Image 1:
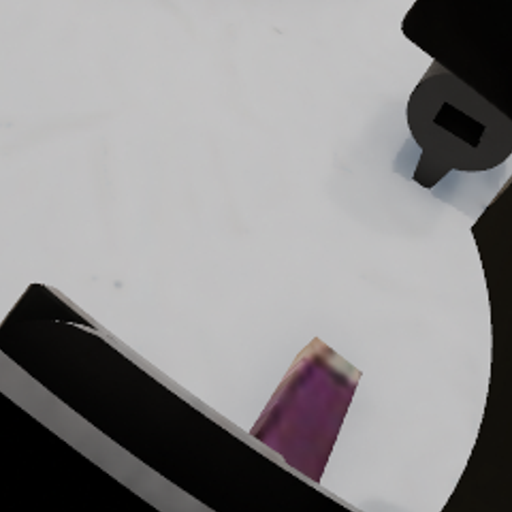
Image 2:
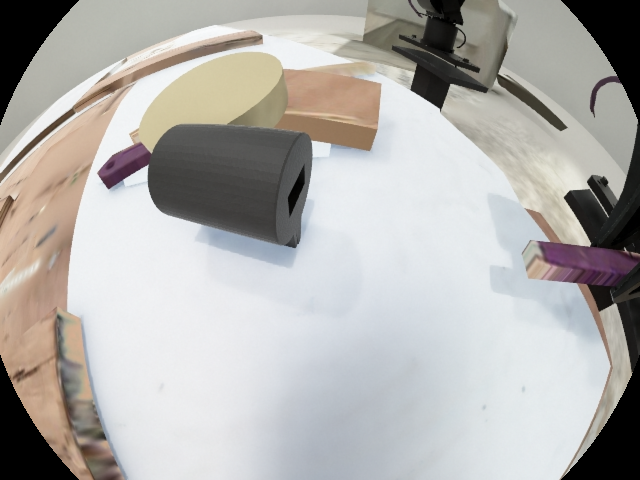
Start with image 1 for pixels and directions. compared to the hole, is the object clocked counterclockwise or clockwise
clockwise
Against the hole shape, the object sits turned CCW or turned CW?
CW
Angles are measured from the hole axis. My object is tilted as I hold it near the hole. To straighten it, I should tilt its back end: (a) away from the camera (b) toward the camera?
a
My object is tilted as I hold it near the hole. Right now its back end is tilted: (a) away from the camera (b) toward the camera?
b
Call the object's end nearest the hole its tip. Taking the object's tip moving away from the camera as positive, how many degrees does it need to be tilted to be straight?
-12.0°
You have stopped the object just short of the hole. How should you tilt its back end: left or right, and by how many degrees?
Left, 2.5°
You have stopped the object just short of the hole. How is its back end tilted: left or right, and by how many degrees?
Right, 2.5°
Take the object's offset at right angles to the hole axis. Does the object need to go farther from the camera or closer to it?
Closer to the camera, by 3.1 mm.
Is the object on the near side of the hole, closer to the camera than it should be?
No
